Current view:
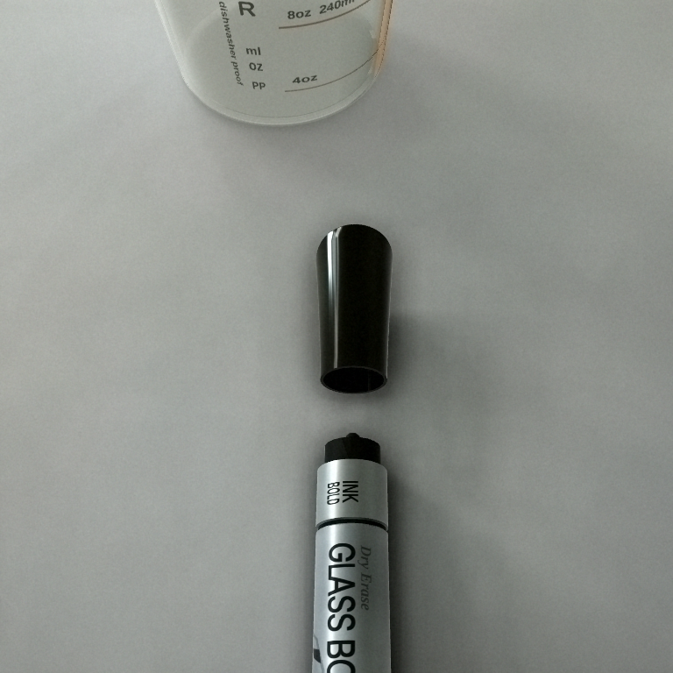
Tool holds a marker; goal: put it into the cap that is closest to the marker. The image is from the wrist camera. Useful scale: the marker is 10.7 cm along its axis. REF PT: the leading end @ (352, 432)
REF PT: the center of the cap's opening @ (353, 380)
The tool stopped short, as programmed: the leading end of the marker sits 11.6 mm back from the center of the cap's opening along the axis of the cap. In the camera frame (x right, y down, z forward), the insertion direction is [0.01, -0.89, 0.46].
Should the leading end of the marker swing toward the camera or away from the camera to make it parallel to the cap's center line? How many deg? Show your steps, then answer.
Leading end at (352, 432)
30 mm back along its center line: (352, 560)
If it were straight, that would be at (351, 562)
The difference has a component of 1.6 px toward the camera
At about 0.89 px/mm, that's 1.6 / 0.89 = 1.8 mm
Its tail end leans asin(1.8 / 30) = 3° that way, so its leading end points away from the camera
So: 3° toward

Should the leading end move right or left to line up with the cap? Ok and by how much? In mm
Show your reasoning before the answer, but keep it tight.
Leading end at (352, 432), cap at (353, 380)
Gap along the axis ≈ 11.6 mm
Pushed straight in, it lands at (352, 388)
Its miss has a component of 0.8 px left
Scale that way ≈ 4.11 px/mm
Offset = 0.8 / 4.11 = 0.2 mm
So: 0.2 mm right

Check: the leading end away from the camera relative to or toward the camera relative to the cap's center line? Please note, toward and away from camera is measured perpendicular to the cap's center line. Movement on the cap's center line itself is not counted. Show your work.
Leading end at (352, 432), cap at (353, 380)
Gap along the axis ≈ 11.6 mm
Pushed straight in, it lands at (352, 388)
Its miss has a component of 8.0 px away from the camera
Scale that way ≈ 1.67 px/mm
Offset = 8.0 / 1.67 = 4.8 mm
So: away
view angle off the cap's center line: 66°
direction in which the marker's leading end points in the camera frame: [0.01, -0.86, 0.52]
